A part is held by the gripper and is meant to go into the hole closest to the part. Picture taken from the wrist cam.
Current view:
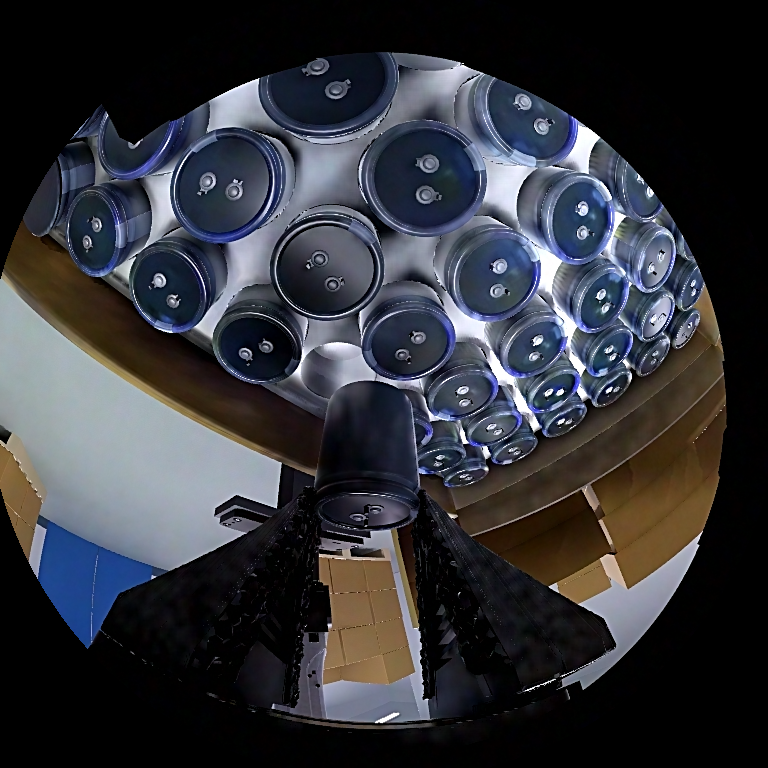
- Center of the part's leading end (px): (369, 410)
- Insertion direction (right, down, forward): [-0.10, -0.71, 0.70]
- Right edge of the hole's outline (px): (376, 373)

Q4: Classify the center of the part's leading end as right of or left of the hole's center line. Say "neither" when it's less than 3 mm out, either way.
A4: Right

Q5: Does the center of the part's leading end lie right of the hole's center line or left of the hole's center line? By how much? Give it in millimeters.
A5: Right, 14.7 mm
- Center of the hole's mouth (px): (338, 373)

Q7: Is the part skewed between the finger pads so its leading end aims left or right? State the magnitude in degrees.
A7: Left, 1.0°

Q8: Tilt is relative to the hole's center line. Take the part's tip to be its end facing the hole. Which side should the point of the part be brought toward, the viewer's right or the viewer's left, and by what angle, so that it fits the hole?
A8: The viewer's left, 5.4°

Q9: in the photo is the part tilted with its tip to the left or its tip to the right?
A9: right
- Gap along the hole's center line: 24.8 mm

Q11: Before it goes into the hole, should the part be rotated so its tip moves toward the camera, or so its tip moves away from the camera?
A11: It should be rotated so its tip moves toward the camera.
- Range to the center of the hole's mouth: 14.2 cm
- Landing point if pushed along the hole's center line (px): (366, 373)
